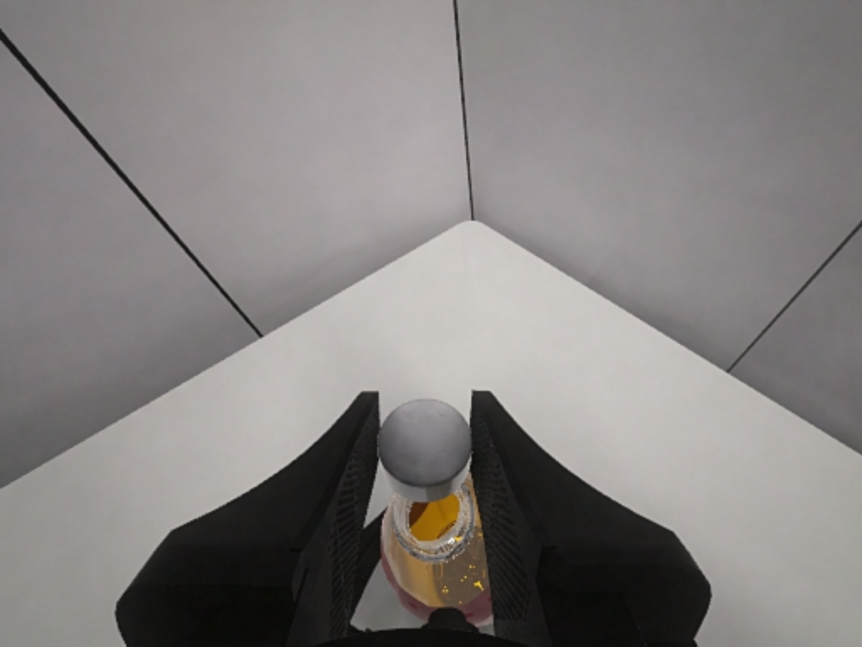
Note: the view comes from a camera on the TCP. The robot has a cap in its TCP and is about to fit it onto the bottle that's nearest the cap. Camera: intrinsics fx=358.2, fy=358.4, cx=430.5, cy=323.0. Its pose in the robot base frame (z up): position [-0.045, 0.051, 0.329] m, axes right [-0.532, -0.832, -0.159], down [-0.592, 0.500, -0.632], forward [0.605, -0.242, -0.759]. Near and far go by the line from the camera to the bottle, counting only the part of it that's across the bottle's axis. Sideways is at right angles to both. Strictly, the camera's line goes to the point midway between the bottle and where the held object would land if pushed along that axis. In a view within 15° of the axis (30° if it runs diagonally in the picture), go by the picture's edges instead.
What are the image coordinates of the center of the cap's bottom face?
x=425, y=456
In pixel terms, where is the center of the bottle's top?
x=427, y=501
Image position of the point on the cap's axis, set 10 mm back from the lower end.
x=424, y=441
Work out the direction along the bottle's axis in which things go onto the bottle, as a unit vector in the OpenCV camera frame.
[0.16, 0.63, 0.76]
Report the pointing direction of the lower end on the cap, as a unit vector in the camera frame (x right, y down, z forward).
[0.01, 0.73, 0.69]
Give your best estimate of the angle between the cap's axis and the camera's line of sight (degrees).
26
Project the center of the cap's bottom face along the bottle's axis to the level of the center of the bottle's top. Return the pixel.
x=429, y=463
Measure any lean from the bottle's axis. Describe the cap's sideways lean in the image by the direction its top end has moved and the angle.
Right, 11°
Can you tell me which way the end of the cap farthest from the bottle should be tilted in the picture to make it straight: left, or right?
Left
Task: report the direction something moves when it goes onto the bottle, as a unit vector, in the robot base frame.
[0.00, 0.00, -1.00]
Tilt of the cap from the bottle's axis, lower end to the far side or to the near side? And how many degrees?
2° to the near side
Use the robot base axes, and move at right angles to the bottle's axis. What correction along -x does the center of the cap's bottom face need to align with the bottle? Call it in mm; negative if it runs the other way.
+10.0
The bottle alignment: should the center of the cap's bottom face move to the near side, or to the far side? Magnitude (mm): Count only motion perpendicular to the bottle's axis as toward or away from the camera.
10.3 mm to the near side
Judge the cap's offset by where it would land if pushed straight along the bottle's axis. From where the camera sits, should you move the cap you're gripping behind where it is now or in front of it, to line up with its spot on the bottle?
In front
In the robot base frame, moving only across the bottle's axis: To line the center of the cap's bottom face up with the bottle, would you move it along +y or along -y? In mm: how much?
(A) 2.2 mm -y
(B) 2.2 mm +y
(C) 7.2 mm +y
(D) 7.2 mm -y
C
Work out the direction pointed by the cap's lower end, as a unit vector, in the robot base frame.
[-0.02, 0.19, -0.98]
